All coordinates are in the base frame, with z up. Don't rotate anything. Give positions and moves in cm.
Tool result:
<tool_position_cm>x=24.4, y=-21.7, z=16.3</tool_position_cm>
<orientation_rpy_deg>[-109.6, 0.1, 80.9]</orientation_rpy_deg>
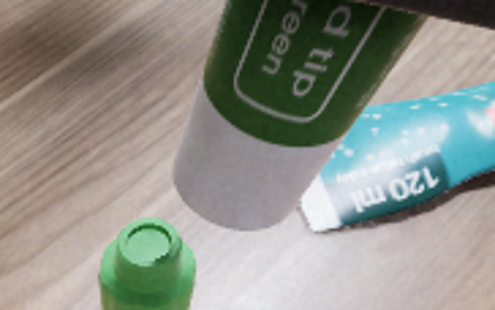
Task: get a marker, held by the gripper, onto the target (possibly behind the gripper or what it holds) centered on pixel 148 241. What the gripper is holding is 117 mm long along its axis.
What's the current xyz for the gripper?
x=24.4, y=-21.7, z=16.3
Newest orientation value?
[-109.6, 0.1, 80.9]
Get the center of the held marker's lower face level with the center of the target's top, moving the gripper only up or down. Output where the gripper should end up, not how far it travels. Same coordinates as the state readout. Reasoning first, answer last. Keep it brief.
Now at x=24.4, y=-21.7, z=16.3
Move by x=0.0, y=0.0, z=-1.2
x: 24.4 + 0.0 = 24.4
y: -21.7 + 0.0 = -21.7
z: 16.3 - 1.2 = 15.1
Answer: x=24.4, y=-21.7, z=15.1
